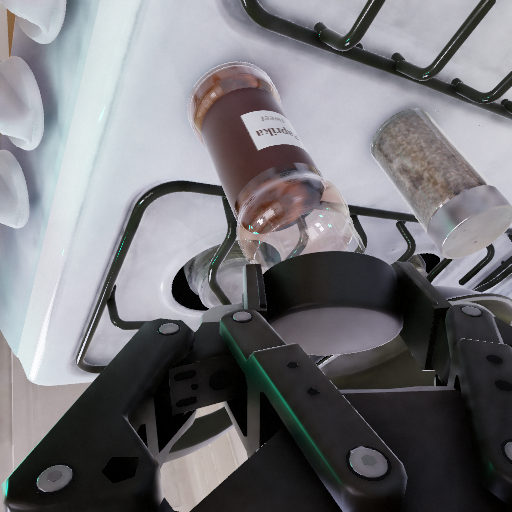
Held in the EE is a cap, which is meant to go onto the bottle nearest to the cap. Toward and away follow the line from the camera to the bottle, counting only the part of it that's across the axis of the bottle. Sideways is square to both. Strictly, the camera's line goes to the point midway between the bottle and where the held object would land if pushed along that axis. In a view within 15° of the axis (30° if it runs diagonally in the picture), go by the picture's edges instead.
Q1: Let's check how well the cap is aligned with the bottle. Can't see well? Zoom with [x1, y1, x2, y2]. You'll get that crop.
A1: [250, 140, 490, 380]
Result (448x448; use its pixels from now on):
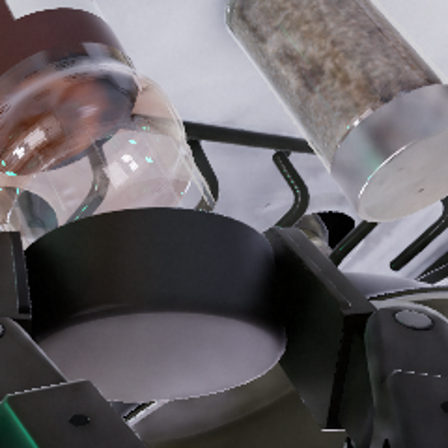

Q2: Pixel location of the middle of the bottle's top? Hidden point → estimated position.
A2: (121, 242)

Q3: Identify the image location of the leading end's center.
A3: (142, 270)

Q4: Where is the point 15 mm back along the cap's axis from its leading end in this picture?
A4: (148, 342)

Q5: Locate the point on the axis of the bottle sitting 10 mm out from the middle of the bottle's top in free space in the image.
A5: (140, 279)

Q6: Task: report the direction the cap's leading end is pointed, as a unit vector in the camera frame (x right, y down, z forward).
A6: [0.00, -0.87, 0.50]

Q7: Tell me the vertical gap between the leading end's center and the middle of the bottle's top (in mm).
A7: 13.2 mm

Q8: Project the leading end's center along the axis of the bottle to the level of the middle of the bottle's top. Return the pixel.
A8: (116, 219)

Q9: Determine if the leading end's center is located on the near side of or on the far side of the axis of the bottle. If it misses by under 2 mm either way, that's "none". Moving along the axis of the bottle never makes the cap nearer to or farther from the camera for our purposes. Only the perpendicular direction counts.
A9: near side

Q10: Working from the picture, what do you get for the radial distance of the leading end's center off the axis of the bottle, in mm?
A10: 9.3 mm
